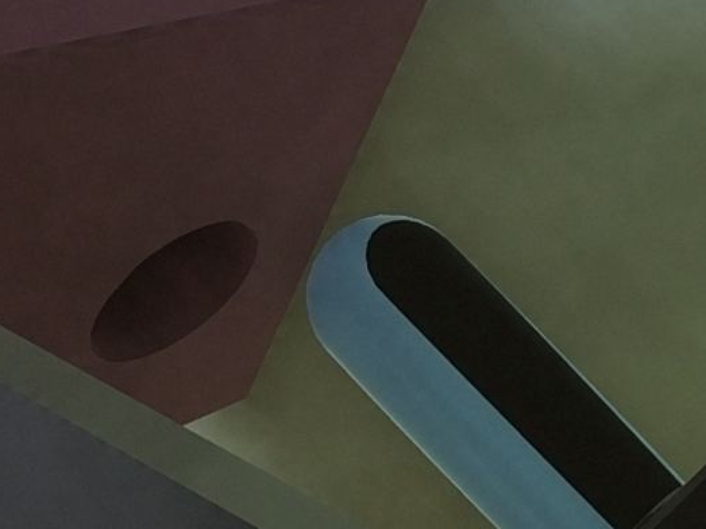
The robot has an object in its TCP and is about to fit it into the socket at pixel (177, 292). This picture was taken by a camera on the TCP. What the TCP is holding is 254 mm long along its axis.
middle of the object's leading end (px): (335,238)
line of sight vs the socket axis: 63°
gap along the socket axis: 0.57 cm
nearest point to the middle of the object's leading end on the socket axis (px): (215,337)
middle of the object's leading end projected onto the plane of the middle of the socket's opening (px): (295,197)

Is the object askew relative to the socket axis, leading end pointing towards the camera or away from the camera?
towards

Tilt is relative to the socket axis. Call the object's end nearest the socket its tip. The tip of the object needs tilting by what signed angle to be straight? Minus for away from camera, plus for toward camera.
-8°
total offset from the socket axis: 1.34 cm
